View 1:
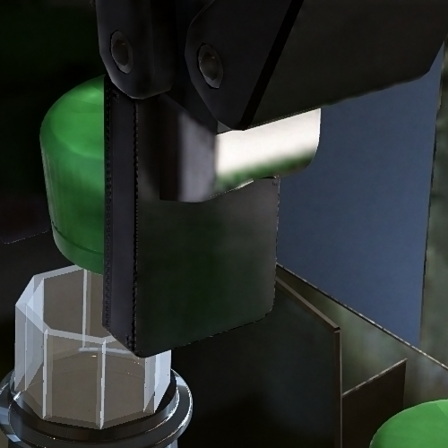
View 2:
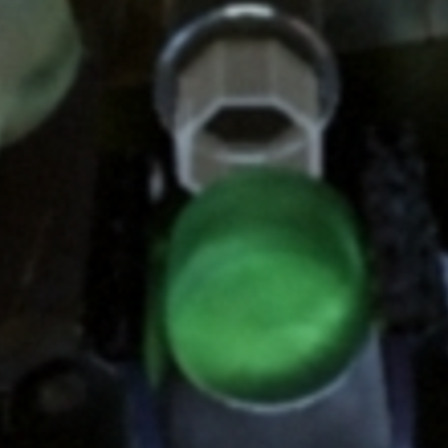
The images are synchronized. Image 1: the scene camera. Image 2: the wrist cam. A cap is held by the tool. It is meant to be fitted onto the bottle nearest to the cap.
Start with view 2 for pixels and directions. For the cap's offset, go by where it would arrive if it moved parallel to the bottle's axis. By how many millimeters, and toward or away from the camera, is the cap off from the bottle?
9.2 mm away from the camera.

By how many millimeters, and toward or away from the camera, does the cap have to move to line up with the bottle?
9.2 mm toward the camera.

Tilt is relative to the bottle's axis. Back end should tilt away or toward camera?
away

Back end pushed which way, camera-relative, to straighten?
Away from the camera.

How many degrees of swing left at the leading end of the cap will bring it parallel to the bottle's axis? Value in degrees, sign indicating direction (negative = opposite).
0
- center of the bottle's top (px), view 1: [94, 301]
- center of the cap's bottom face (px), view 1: [150, 223]
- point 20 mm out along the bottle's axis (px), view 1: [97, 167]
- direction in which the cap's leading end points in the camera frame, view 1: [0.07, 0.80, 0.59]
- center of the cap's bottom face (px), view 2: [266, 251]
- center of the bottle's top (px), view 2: [249, 156]
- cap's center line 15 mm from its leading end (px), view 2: [270, 320]
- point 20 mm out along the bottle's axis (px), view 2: [254, 259]
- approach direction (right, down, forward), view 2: [-0.08, -0.46, 0.88]
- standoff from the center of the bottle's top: 8.6 mm
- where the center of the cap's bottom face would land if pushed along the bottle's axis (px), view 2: [264, 208]
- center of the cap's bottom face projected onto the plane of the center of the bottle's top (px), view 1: [149, 279]

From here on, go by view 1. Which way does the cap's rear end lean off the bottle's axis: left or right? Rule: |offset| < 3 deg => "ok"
left
